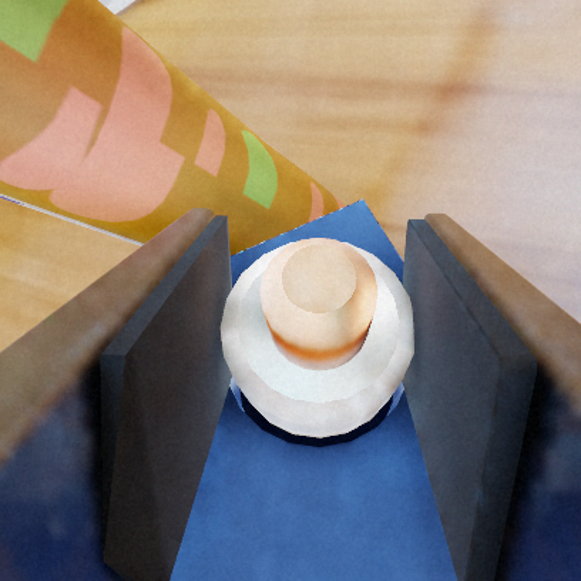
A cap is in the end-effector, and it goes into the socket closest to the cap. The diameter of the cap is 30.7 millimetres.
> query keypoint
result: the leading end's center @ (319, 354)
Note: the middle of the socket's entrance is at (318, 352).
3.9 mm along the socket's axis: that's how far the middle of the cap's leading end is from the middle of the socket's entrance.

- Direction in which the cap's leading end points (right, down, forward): [-0.05, 0.33, 0.94]
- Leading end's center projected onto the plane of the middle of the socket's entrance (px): (319, 360)
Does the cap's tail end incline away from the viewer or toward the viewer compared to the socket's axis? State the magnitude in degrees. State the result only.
3° toward
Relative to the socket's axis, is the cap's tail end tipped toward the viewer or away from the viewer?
Toward
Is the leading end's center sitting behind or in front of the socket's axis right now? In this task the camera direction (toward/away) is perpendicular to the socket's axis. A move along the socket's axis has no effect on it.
In front
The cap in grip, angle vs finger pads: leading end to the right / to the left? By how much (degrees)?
0°
